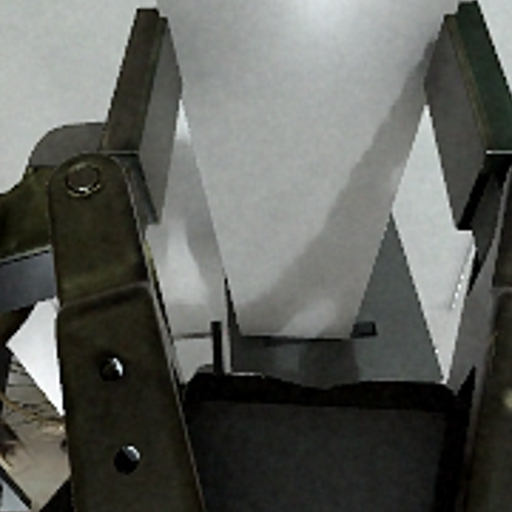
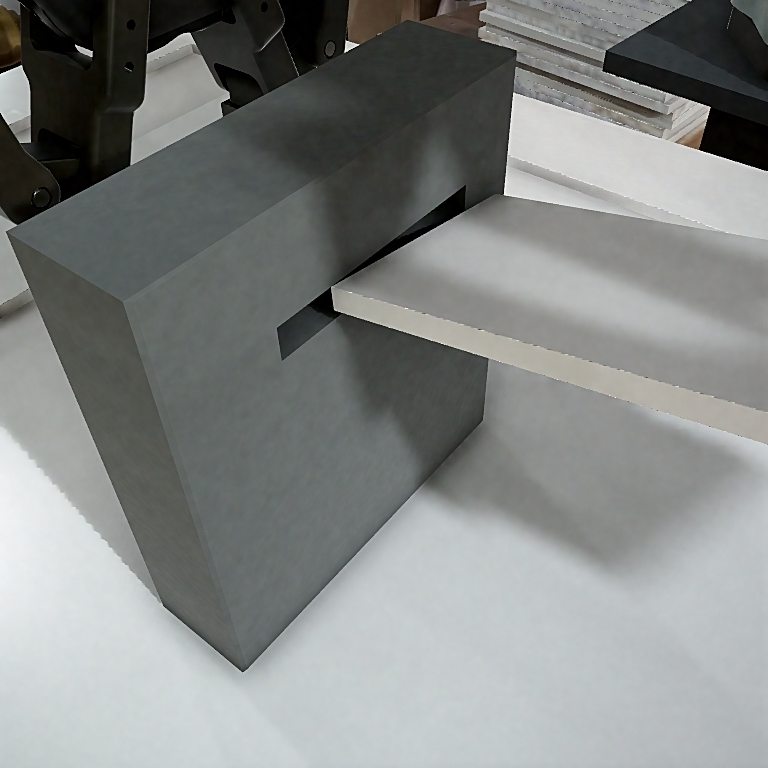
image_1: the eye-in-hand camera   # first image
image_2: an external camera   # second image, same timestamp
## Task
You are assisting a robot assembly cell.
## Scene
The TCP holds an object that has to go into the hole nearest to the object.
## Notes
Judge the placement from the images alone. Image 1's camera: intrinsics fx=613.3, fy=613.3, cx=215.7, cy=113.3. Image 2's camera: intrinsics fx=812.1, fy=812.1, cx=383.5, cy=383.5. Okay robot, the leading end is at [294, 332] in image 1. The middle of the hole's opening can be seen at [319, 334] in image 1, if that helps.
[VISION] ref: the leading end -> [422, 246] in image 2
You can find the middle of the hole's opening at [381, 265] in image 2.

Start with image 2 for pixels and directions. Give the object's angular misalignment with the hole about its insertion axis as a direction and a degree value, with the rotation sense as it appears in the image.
clockwise 8 deg
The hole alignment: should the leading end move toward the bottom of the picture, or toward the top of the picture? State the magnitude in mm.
Down, 7 mm
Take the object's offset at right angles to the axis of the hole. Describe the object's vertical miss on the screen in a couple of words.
Too far up
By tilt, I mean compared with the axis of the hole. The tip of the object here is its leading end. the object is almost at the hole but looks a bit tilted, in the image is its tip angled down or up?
its tip is angled down.
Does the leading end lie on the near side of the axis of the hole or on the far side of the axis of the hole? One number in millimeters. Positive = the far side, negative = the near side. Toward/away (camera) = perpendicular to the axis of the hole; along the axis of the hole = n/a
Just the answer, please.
+10
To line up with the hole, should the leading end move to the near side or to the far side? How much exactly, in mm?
Near side, 10 mm
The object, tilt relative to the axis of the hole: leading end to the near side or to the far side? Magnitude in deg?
Far side, 7°
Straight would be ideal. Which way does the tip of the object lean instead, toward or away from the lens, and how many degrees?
Away from the lens, 7°
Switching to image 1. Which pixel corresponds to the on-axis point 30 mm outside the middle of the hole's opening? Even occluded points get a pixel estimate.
[320, 305]
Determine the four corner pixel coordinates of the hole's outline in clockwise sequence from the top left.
[261, 332], [374, 321], [377, 336], [263, 347]
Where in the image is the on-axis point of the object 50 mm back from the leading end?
[295, 302]
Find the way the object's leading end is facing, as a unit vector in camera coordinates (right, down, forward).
[0.10, 0.55, 0.83]
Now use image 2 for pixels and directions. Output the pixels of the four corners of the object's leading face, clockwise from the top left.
[330, 286], [495, 193], [496, 214], [334, 310]
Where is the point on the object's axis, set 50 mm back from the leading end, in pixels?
[660, 300]
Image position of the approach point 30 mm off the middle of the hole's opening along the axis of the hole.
[513, 327]
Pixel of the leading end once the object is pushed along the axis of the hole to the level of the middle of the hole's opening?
[418, 244]
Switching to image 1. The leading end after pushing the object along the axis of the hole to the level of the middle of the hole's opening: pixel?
[294, 333]
